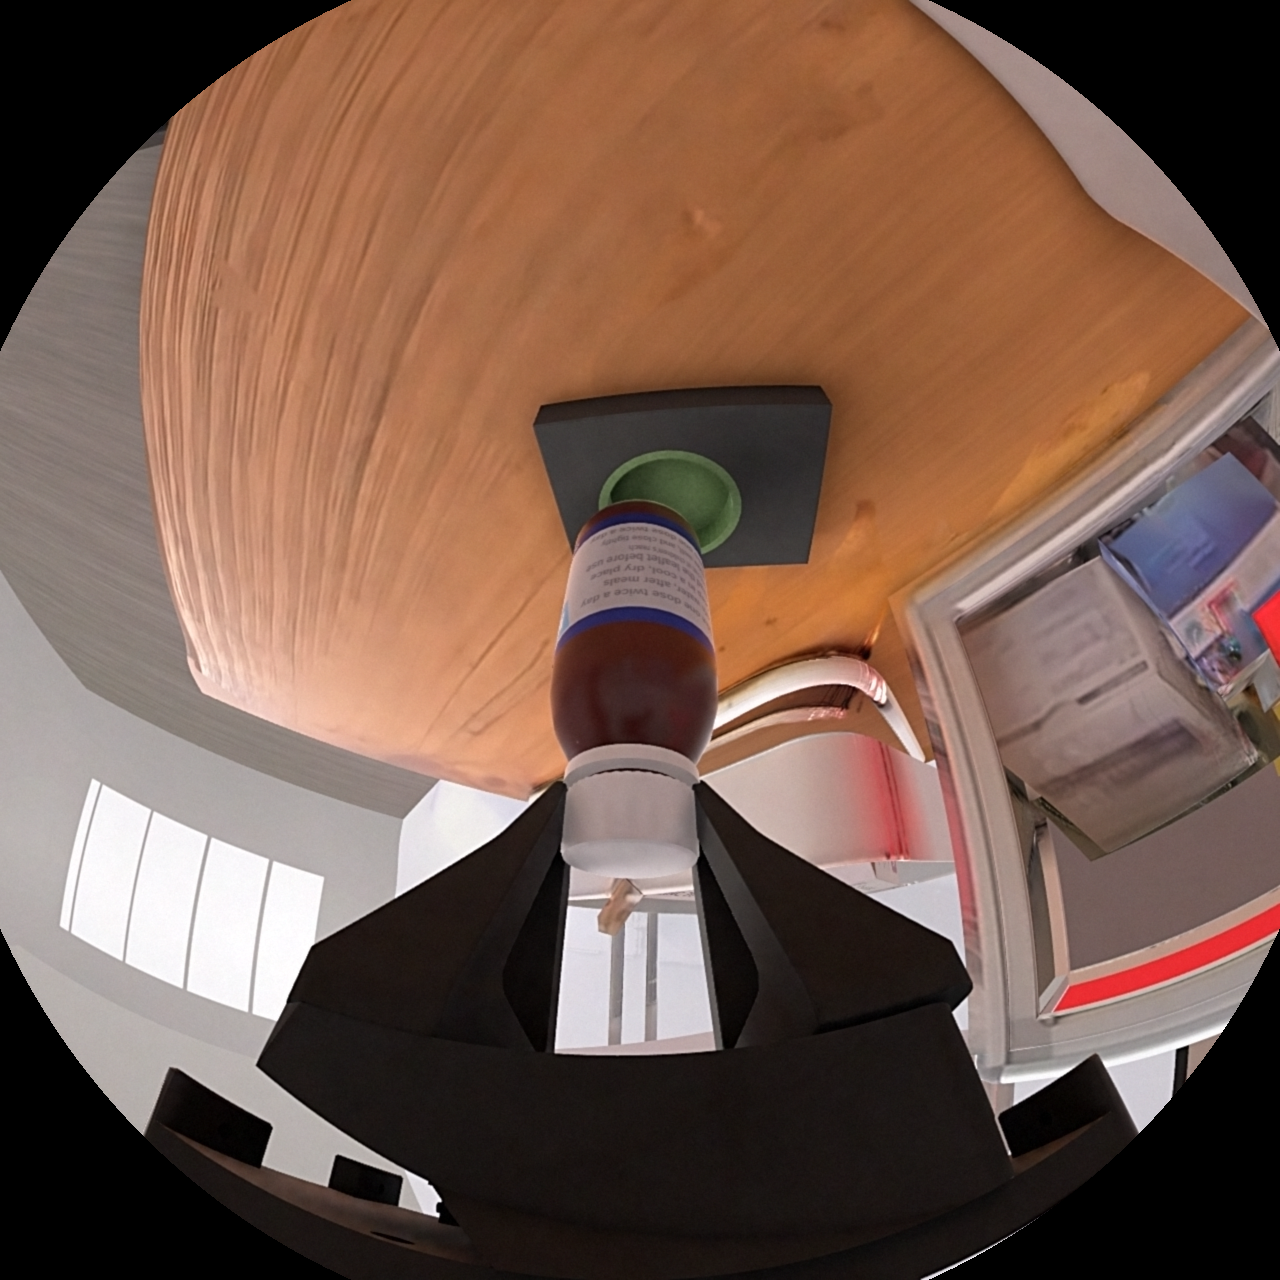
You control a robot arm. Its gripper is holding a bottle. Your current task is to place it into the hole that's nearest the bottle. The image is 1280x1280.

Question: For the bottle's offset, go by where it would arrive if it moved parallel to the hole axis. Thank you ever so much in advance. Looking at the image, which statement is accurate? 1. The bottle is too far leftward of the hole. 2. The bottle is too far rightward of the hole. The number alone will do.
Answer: 1
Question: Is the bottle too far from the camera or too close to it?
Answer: Too far from the camera, by 3.0 mm.
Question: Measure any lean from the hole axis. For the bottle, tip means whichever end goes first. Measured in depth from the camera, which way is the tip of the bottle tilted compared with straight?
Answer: Away from the camera
